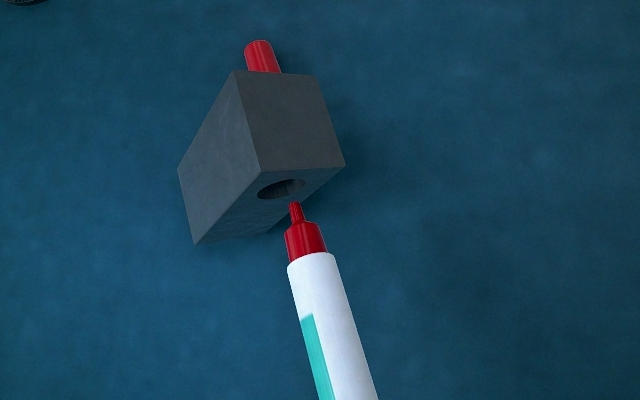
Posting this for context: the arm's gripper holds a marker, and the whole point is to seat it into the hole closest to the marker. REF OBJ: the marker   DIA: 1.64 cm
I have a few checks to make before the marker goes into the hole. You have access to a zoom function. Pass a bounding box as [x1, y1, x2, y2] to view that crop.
[130, 100, 370, 340]
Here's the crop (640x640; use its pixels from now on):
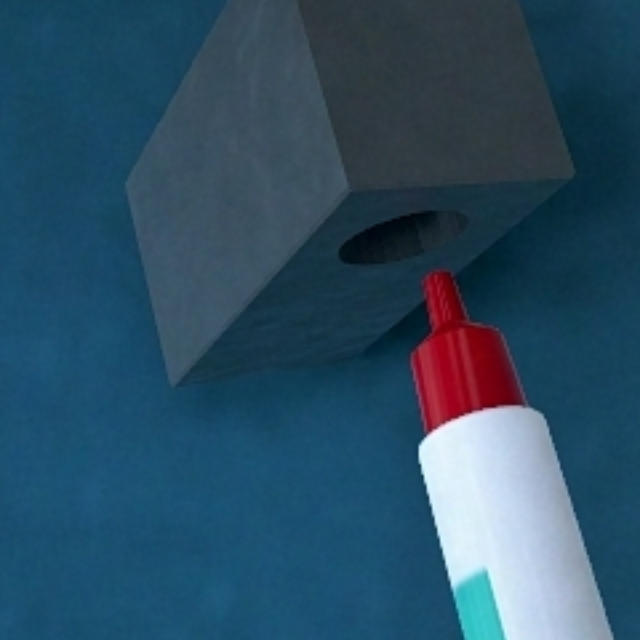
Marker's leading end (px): [437, 277]
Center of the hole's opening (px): [403, 238]
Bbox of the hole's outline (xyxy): [338, 210, 468, 265]
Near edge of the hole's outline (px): [397, 217]
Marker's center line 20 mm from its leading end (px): [475, 411]
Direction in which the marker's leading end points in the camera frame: [-0.26, -0.85, 0.46]
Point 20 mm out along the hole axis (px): [444, 378]
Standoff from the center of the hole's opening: 6.5 mm
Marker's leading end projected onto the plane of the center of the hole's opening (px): [424, 233]
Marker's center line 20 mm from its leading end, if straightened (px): [479, 419]

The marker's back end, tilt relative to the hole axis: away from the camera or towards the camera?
Towards

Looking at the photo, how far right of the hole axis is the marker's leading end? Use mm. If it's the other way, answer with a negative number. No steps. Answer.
+2.9

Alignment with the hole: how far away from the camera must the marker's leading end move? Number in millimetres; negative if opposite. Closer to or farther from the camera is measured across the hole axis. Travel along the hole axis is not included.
-0.1
